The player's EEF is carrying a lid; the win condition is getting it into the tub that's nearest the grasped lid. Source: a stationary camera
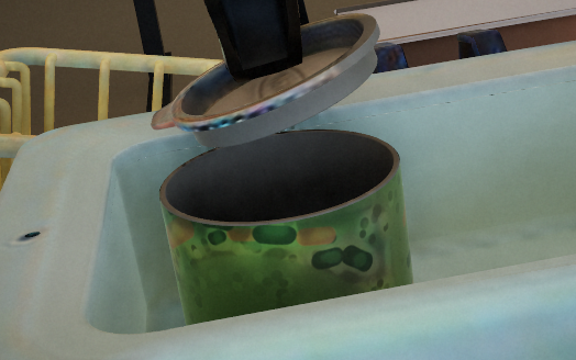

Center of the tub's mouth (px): (279, 172)
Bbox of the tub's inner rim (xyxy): [165, 130, 393, 221]
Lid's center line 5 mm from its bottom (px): (276, 81)
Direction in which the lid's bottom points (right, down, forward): [0.39, 0.85, 0.35]
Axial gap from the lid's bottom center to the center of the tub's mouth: 11.4 mm
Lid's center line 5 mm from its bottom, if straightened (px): (281, 80)
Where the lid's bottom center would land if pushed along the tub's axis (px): (289, 135)
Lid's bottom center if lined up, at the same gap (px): (272, 130)

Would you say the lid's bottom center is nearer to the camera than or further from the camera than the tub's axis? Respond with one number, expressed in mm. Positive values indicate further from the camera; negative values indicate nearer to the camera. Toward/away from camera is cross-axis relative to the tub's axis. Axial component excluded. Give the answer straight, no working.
26.5

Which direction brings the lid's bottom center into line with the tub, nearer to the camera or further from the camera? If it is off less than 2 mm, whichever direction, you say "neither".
Nearer

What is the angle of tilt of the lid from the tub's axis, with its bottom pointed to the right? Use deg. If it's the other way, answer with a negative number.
15

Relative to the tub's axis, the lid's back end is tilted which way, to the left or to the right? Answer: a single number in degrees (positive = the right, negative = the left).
-15
